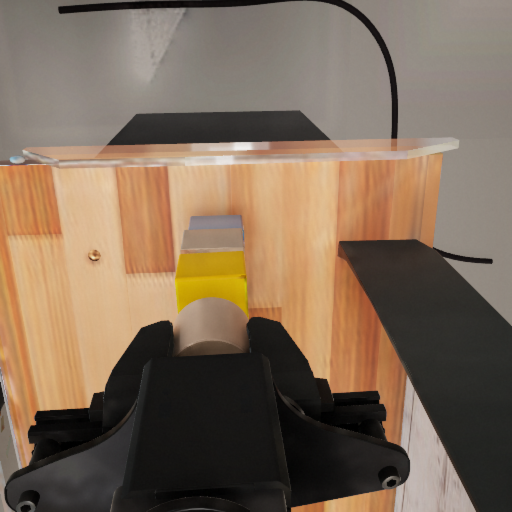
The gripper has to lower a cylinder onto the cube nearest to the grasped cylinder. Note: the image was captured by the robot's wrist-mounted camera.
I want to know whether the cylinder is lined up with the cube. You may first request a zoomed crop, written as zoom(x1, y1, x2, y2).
zoom(120, 250, 290, 420)
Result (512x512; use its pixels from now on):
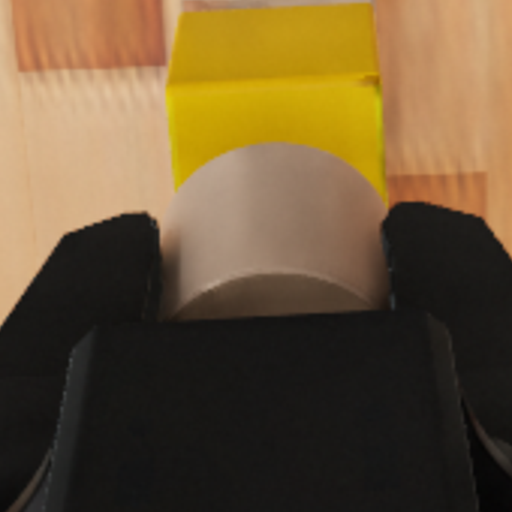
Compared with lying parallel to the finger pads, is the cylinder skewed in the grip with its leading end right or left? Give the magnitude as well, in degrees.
0°
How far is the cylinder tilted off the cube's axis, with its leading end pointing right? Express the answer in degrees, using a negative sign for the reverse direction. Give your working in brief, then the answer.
Leading end at (276, 244)
10 mm back along its center line: (276, 287)
If it were straight, that would be at (276, 286)
The difference has a component of 0.7 px right
At about 8.46 px/mm, that's 0.7 / 8.46 = 0.1 mm
Its rear end leans asin(0.1 / 10) = 1° that way, so its leading end points left
=> -1
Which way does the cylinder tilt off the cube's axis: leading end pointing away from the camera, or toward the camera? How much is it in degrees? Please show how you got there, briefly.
Leading end at (276, 244)
10 mm back along its center line: (276, 287)
If it were straight, that would be at (276, 286)
The difference has a component of 1.2 px away from the camera
At about 7.35 px/mm, that's 1.2 / 7.35 = 0.2 mm
Its rear end leans asin(0.2 / 10) = 1° that way, so its leading end points toward the camera
=> 1° toward
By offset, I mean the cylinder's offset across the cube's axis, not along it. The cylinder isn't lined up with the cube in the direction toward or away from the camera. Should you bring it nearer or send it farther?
Farther
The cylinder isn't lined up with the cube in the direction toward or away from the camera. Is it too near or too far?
Too near
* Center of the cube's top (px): (279, 176)
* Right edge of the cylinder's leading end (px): (394, 244)
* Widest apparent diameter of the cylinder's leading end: 236 px
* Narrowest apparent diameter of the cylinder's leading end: 204 px
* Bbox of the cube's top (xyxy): [162, 75, 391, 272]
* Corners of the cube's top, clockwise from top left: (162, 88), (383, 75), (391, 259), (180, 272)
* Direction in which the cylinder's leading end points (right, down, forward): [-0.07, -0.38, 0.92]
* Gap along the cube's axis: 25.0 mm
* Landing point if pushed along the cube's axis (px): (277, 155)
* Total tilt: 1°
